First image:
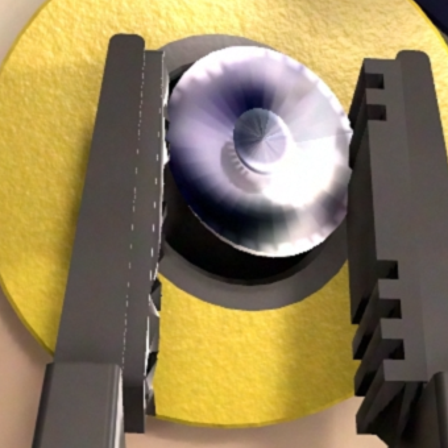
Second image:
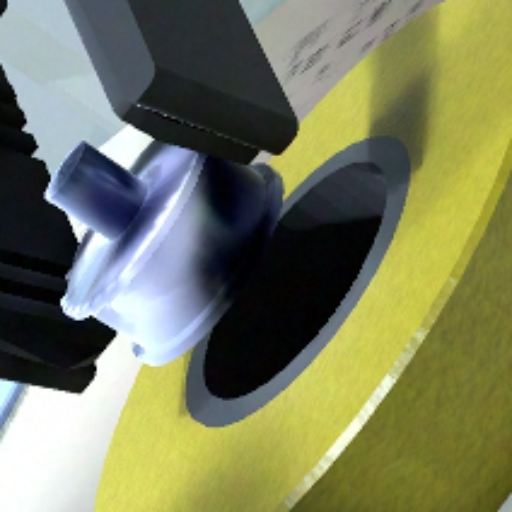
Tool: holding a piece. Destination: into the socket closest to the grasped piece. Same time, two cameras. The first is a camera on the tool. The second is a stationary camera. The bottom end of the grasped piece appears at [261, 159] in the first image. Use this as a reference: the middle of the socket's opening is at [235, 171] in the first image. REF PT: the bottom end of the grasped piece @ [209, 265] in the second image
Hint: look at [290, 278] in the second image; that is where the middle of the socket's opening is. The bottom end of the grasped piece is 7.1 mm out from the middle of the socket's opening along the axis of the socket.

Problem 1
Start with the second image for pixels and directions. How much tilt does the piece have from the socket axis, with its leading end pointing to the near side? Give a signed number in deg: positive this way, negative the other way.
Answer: -1.2

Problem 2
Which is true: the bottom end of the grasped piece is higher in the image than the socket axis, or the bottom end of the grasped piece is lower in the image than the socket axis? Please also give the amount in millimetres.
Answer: Lower, 3.2 mm
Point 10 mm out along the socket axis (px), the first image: [238, 169]
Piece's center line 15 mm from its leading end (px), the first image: [269, 151]
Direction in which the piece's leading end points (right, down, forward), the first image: [-0.10, 0.08, 0.99]
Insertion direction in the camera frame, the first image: [-0.10, 0.05, 0.99]
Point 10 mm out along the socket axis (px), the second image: [202, 218]
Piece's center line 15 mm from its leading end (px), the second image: [70, 175]
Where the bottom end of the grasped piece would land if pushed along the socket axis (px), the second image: [271, 307]
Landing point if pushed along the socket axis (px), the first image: [257, 161]
